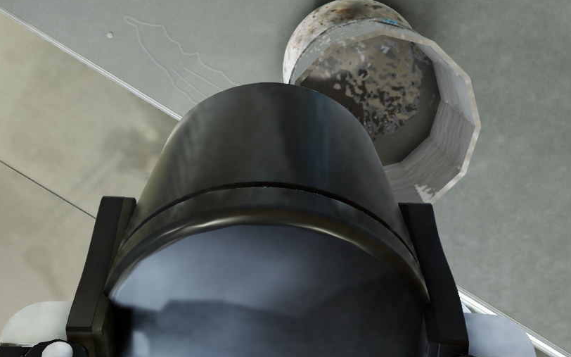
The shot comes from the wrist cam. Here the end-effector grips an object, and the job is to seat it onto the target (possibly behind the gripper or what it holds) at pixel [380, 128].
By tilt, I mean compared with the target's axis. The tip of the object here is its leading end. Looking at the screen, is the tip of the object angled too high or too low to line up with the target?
Too high
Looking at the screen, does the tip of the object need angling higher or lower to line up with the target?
Lower
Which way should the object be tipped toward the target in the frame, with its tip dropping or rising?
dropping
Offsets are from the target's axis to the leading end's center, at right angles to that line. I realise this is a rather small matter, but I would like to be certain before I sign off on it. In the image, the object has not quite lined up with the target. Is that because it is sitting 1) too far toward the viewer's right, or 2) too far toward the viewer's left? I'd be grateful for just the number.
2
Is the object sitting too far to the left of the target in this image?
Yes
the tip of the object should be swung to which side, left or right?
right
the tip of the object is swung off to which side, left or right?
left
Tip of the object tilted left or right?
Left
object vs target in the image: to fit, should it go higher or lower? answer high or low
high
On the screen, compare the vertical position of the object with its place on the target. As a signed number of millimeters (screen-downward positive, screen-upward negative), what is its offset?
+7.5 mm
